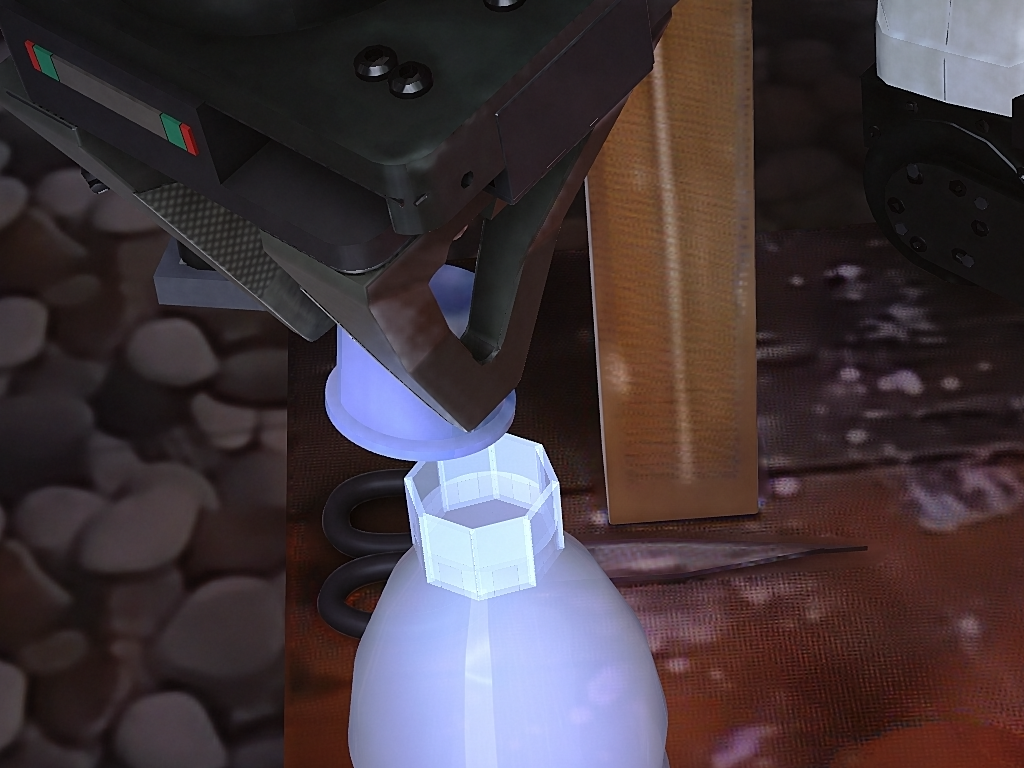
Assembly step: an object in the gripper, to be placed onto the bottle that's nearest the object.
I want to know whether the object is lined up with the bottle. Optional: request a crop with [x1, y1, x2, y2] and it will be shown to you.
[260, 190, 650, 580]
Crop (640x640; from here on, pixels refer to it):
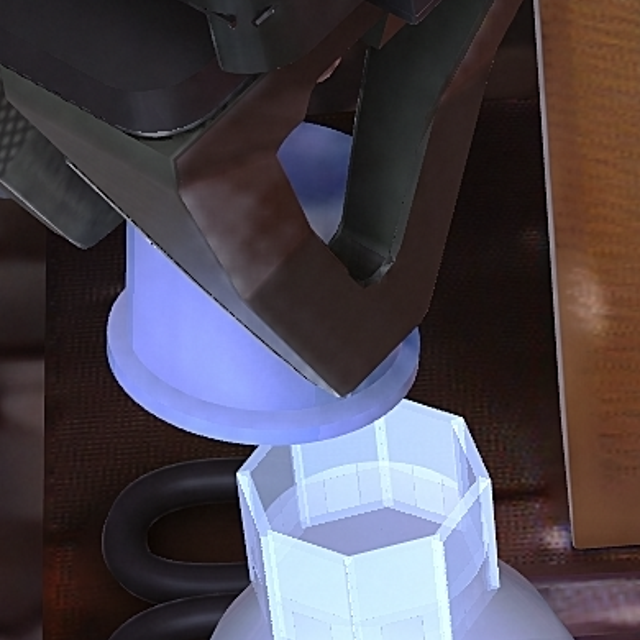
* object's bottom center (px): [263, 349]
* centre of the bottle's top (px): [363, 476]
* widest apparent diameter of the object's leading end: 312 px
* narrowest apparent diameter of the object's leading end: 185 px
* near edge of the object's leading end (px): [274, 445]
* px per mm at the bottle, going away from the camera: 6.3
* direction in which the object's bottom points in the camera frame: [-0.07, 0.81, 0.59]
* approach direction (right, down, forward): [0.07, 0.76, 0.65]
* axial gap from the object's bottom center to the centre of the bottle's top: 16.9 mm
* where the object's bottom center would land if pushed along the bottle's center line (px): [278, 466]
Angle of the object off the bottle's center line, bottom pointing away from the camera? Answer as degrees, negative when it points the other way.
-4
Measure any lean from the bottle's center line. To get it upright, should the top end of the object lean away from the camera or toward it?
toward
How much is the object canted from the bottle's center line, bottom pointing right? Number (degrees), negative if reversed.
-9
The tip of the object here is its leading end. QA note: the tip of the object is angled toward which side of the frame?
Left
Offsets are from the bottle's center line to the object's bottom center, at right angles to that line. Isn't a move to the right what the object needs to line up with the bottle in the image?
Yes
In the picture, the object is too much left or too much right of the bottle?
Too much left
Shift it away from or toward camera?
Toward
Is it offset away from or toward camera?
Away
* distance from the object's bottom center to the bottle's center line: 9.6 mm
